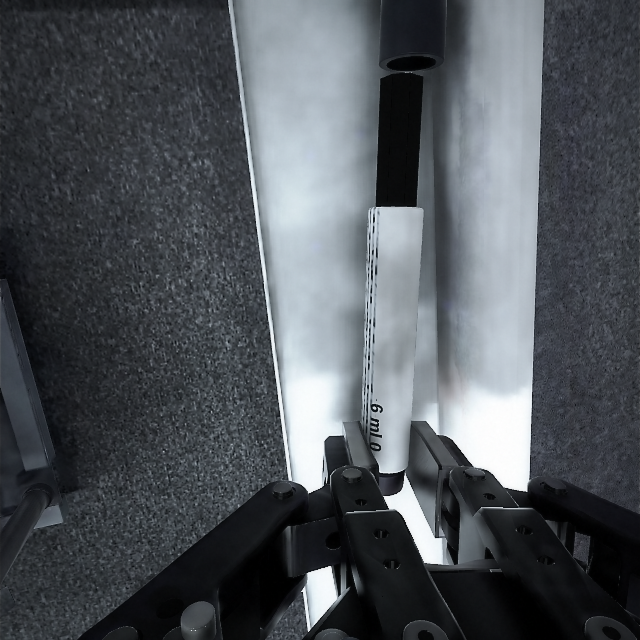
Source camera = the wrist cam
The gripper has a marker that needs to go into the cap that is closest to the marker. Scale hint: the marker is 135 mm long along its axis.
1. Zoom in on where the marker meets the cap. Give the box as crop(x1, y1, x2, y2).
crop(260, 0, 510, 250)
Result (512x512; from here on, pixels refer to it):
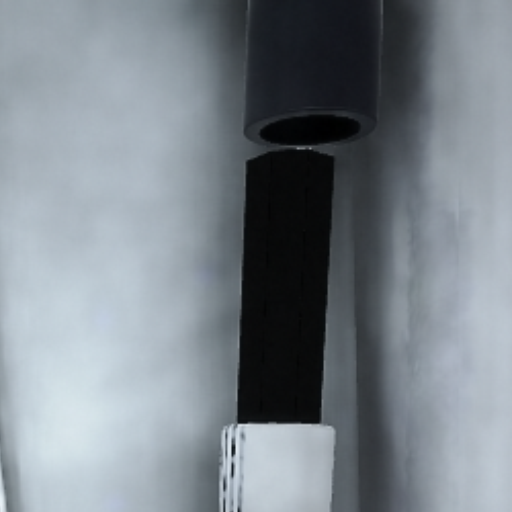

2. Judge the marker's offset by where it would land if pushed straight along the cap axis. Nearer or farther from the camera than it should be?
nearer

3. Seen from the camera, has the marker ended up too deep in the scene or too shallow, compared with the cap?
Too shallow

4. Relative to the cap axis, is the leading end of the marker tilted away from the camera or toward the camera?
Away

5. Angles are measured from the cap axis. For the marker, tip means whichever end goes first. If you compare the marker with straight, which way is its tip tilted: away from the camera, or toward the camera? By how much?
Away from the camera, 4 degrees

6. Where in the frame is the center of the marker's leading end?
(290, 165)

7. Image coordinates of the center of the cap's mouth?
(309, 128)

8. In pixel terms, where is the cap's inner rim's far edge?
(308, 142)

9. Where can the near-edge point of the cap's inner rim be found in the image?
(310, 112)

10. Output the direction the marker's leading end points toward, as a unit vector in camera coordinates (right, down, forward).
[0.02, -0.98, -0.18]

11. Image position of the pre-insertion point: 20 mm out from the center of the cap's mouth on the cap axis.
(304, 270)

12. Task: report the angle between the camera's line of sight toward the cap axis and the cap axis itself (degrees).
75

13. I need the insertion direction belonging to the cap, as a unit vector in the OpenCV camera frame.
[-0.01, -0.97, -0.25]

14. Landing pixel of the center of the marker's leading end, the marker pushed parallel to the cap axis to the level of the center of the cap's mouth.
(291, 124)
